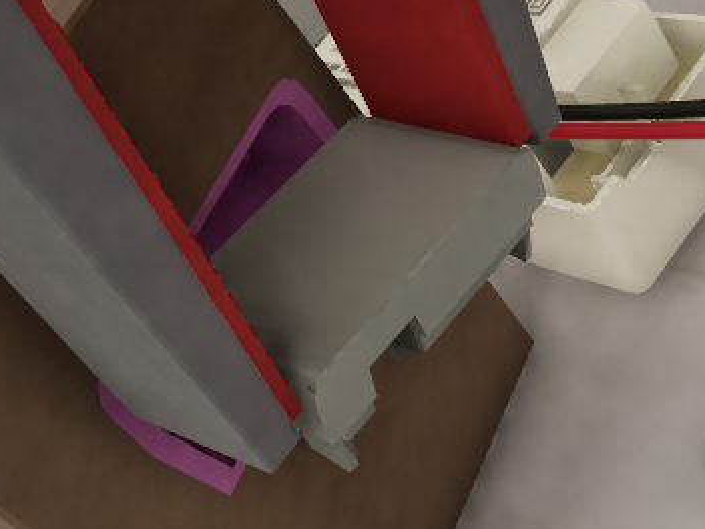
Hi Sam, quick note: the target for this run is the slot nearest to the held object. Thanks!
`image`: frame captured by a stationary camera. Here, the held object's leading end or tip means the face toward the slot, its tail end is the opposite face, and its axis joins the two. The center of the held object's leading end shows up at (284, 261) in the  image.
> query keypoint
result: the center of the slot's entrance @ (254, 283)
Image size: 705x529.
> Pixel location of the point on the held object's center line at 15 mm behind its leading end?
(380, 291)
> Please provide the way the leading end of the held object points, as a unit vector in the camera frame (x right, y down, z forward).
[-0.73, -0.24, 0.64]
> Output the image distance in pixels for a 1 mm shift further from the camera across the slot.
5.9
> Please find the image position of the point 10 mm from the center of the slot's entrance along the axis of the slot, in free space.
(313, 282)
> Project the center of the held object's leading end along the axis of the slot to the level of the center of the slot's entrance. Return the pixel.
(245, 262)
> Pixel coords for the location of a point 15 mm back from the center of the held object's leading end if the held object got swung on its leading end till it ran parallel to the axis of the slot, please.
(380, 258)
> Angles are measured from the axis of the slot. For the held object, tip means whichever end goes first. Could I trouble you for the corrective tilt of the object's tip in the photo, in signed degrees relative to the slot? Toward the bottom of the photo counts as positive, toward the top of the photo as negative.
+14.5°
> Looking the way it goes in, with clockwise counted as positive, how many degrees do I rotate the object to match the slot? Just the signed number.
-9.8
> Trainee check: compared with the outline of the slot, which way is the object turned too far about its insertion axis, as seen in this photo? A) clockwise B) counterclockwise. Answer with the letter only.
A
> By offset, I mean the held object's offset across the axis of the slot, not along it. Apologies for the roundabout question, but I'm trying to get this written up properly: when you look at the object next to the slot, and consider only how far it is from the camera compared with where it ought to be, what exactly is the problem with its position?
It's too close to the camera
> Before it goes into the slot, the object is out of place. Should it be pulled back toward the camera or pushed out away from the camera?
Pushed out
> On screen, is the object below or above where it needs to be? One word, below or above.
above
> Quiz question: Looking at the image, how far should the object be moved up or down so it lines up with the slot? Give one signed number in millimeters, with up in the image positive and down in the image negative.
-3 mm
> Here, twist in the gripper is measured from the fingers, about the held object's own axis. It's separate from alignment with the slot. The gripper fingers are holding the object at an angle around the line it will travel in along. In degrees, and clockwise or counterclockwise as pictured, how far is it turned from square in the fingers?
3.1 degrees, clockwise
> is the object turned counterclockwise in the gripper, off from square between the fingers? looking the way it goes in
no
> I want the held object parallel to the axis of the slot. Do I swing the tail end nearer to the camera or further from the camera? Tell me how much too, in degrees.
Nearer, 1.6°
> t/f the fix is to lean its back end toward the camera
true
